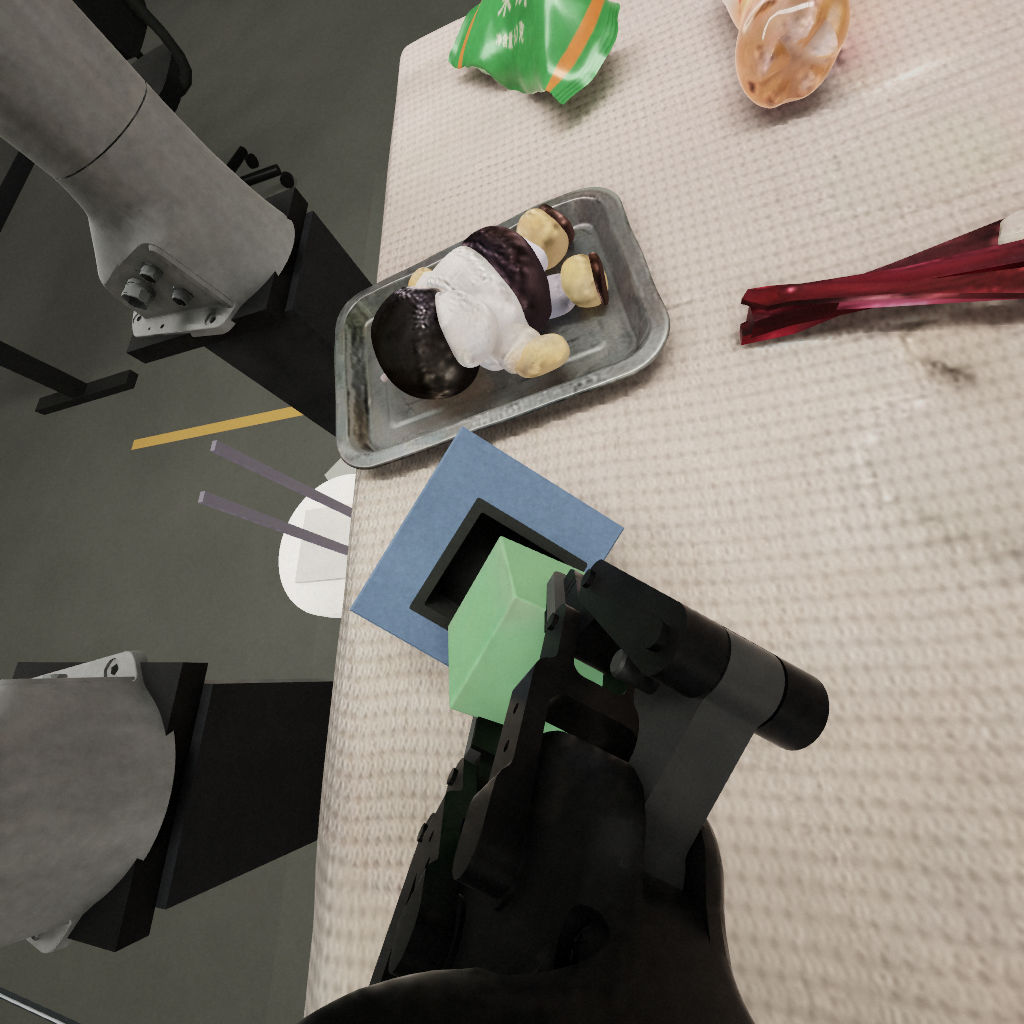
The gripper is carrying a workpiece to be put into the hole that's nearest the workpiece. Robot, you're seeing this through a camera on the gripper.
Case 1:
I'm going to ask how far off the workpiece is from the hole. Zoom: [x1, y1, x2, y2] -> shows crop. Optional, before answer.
[310, 400, 670, 760]
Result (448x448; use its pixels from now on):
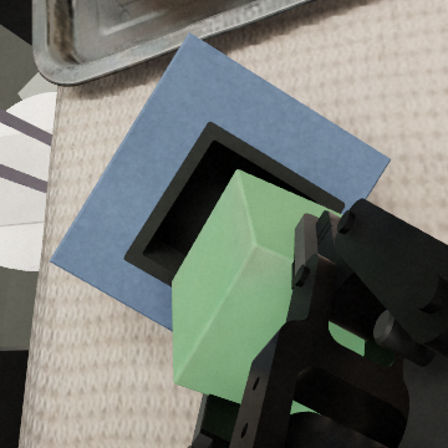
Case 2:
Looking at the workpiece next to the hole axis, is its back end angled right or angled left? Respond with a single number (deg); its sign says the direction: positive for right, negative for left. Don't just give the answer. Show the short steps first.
Leading end at x=264, y=251
30 mm back along its center line: x=278, y=304
If it were straight, that would be at x=273, y=278
The difference has a component of 5.5 px right
At about 3.23 px/mm, that's 5.5 / 3.23 = 1.7 mm
Its back end leans asin(1.7 / 30) = 3° that way, so its leading end points left
Answer: 3
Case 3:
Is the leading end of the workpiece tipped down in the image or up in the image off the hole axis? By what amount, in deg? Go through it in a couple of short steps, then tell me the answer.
Leading end at x=264, y=251
30 mm back along its center line: x=278, y=304
If it were straight, that would be at x=273, y=278
The difference has a component of 27.6 px down in the image
At about 3.17 px/mm, that's 27.6 / 3.17 = 8.7 mm
Its back end leans asin(8.7 / 30) = 17° that way, so its leading end points up in the image
Answer: Up, 17°
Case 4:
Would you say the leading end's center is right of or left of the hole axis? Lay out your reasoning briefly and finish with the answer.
Leading end at x=264, y=251, hole at x=235, y=231
Gap along the axis ≈ 11.9 mm
Pushed straight in, it lands at x=262, y=243
Its miss has a component of 26.6 px right
Scale that way ≈ 2.63 px/mm
Offset = 26.6 / 2.63 = 10.1 mm
Answer: Right
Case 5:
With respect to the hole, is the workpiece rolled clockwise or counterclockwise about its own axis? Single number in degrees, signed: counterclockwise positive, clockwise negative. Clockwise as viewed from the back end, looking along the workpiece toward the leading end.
5
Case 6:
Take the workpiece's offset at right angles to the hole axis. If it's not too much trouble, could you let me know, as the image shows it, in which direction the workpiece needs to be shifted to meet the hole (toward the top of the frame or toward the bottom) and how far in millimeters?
Toward the top of the frame, 4.8 mm
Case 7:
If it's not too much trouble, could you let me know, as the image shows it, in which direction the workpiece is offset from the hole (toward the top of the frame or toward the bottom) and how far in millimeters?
Toward the bottom of the frame, 4.8 mm
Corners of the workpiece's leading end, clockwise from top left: x=236, y=166, x=358, y=221, x=290, y=326, x=171, y=281
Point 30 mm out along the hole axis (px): x=238, y=252
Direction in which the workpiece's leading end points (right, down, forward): [-0.12, -0.36, 0.93]
